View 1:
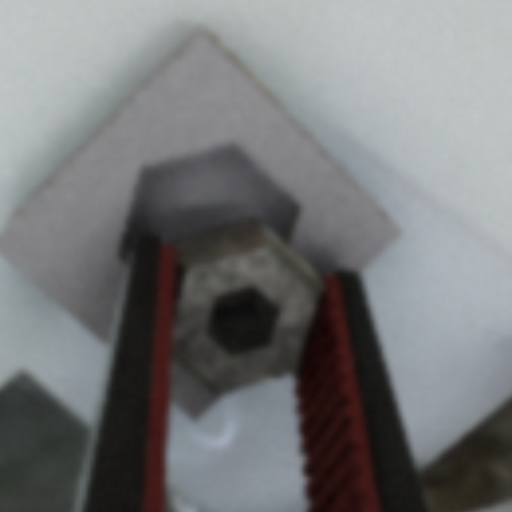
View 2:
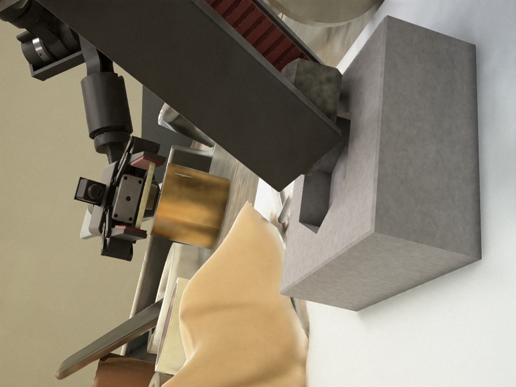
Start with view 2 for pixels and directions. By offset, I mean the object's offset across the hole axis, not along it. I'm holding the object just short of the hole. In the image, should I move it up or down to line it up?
down
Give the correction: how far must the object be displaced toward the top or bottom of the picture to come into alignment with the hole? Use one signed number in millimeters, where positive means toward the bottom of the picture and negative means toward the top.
+12.7 mm
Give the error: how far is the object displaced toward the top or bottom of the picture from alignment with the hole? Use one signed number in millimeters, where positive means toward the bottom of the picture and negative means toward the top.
-12.7 mm
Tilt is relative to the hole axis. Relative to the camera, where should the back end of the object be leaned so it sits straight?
Toward the camera
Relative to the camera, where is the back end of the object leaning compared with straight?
Away from the camera
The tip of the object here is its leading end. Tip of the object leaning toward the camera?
Yes
